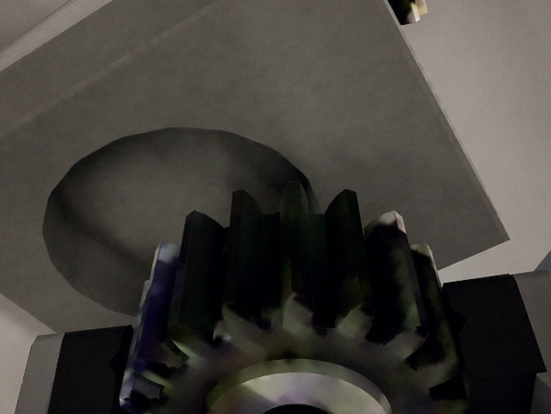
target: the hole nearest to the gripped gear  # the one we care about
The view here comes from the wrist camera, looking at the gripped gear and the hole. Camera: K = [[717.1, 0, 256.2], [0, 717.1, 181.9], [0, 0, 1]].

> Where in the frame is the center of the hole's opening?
(185, 237)
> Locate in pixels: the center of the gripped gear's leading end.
(291, 303)
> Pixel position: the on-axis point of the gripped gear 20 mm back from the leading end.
(294, 397)
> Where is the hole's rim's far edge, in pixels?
(198, 321)
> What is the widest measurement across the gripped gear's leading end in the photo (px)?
295 px
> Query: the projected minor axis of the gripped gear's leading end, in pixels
218 px
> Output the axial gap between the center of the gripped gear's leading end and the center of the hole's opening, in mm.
19 mm
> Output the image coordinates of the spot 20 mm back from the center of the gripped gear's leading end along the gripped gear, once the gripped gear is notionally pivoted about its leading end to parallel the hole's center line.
(308, 408)
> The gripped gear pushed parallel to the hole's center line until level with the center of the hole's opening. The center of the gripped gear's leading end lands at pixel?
(279, 224)
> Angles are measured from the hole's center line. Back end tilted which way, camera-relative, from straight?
Toward the camera.
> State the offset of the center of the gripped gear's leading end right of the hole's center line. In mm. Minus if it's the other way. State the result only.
+18
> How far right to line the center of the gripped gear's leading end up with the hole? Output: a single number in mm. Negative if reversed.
-18
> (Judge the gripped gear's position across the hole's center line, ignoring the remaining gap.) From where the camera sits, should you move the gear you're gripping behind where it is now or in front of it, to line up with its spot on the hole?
Behind
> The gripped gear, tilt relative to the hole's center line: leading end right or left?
right
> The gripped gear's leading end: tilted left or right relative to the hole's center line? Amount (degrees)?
right, 6.0°
